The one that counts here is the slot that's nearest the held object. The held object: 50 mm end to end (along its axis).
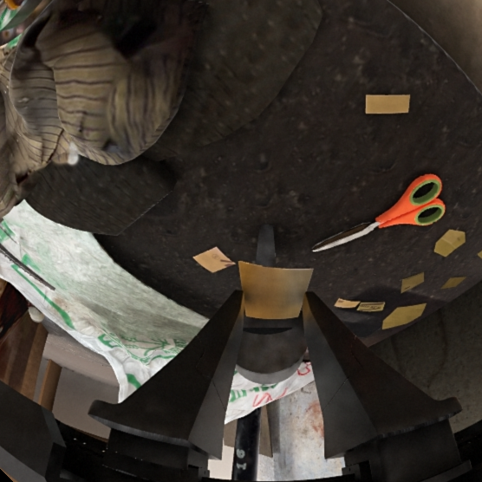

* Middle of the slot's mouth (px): (264,331)
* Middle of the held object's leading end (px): (272,318)
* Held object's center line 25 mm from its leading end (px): (271,295)
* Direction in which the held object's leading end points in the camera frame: [-0.01, 0.73, 0.69]
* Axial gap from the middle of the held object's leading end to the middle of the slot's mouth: 9 mm
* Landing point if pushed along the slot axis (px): (272,324)
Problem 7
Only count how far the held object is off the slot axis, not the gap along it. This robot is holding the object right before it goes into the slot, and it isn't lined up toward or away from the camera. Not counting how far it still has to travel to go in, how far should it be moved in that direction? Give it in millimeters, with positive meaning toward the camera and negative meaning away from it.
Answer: +4 mm
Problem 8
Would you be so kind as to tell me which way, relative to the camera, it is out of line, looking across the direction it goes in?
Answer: Away from the camera
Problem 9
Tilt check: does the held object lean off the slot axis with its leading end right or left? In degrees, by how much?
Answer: 0.2 deg left
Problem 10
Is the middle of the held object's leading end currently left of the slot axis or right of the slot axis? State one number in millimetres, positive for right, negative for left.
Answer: 5
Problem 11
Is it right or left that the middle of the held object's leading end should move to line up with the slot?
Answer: Left
